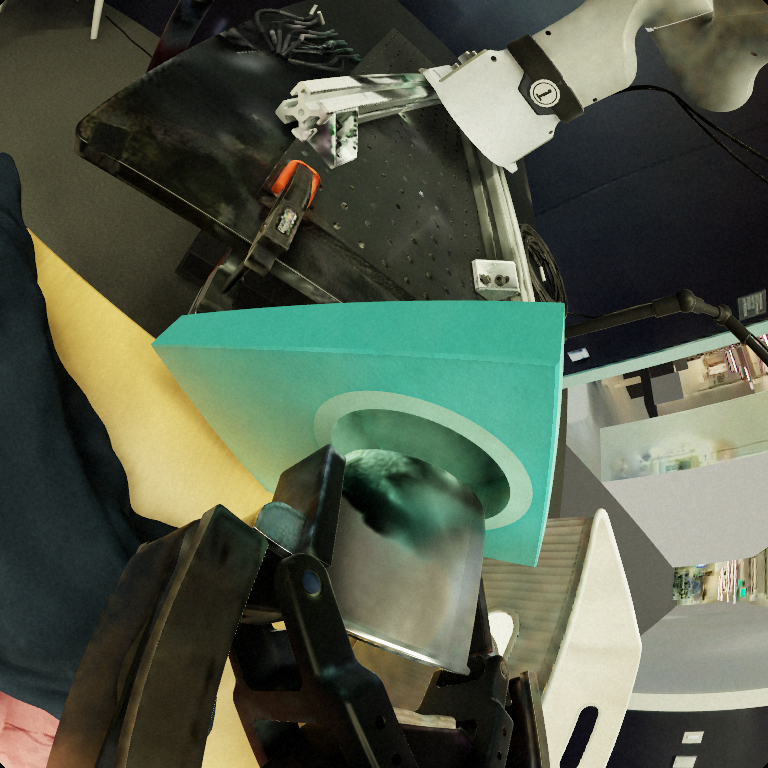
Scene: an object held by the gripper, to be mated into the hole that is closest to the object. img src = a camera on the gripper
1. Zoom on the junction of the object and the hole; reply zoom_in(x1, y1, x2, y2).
zoom_in(290, 320, 620, 650)
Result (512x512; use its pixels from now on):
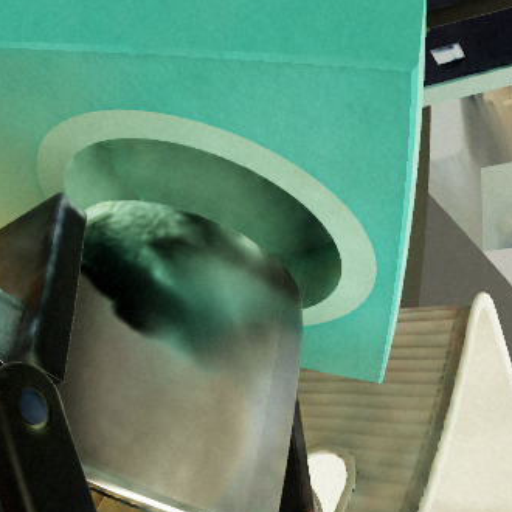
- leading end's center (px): (186, 268)
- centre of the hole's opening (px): (195, 240)
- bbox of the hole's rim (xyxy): [64, 138, 341, 313]
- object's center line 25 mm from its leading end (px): (146, 361)
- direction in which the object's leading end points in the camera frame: [0.38, -0.69, 0.61]
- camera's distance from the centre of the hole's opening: 13.2 cm
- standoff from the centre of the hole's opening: 2.9 mm
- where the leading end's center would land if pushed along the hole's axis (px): (190, 258)
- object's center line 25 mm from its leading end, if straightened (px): (143, 360)

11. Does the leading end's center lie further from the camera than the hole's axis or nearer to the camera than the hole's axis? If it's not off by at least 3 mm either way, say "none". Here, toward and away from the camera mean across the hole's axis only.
further

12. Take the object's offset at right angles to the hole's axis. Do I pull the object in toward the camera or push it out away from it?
Pull it in toward the camera, 9.7 mm.

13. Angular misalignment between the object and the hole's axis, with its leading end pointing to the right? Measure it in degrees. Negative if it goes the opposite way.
-1
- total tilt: 2°
